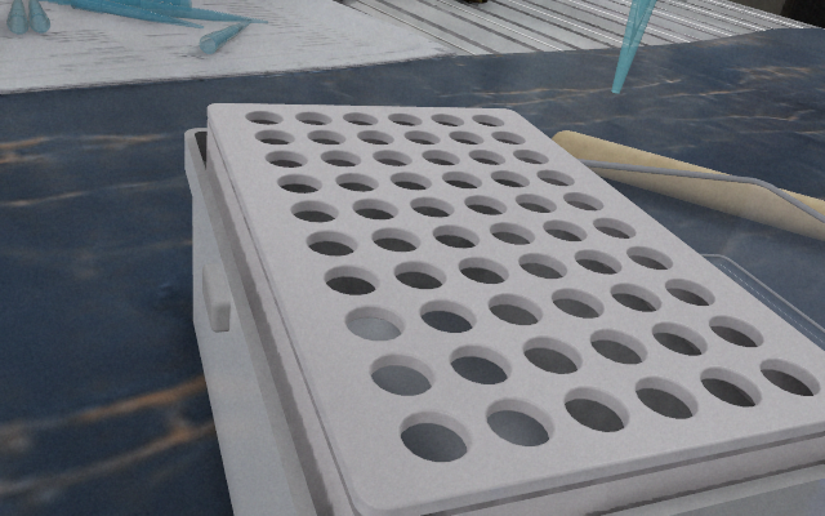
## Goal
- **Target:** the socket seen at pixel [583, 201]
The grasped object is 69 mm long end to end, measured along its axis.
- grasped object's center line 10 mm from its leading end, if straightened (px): [631, 38]

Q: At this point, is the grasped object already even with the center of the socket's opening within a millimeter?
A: no
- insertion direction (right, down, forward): [-0.15, 0.86, 0.50]
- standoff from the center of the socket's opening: 20 mm
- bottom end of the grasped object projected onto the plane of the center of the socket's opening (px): [587, 186]
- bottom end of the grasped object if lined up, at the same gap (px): [612, 102]
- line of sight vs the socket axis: 67°

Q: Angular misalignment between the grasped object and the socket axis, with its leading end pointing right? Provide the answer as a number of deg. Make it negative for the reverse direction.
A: -1

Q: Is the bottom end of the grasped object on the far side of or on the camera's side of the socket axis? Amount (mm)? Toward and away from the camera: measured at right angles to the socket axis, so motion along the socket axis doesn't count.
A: far side, 8 mm

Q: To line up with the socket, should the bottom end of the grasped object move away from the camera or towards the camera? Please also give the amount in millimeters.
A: towards, 8 mm
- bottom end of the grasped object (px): [615, 91]
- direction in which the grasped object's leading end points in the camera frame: [-0.15, 0.84, 0.52]
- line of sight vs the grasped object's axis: 74°
